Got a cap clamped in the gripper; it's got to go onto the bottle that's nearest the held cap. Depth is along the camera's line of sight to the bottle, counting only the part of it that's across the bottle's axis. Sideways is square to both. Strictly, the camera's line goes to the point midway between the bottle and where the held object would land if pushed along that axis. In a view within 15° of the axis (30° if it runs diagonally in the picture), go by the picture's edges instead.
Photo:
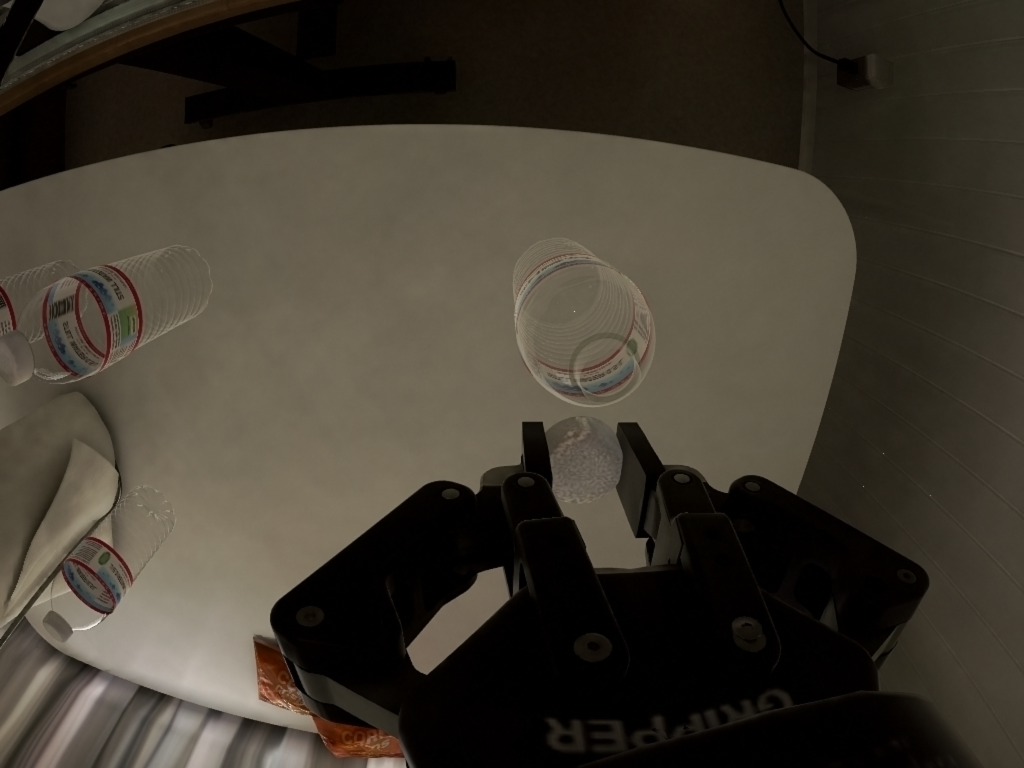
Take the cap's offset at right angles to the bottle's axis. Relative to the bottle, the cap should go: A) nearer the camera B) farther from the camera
A
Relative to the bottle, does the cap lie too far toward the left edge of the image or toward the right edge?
It lies too far toward the left edge.
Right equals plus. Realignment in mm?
19.9 mm
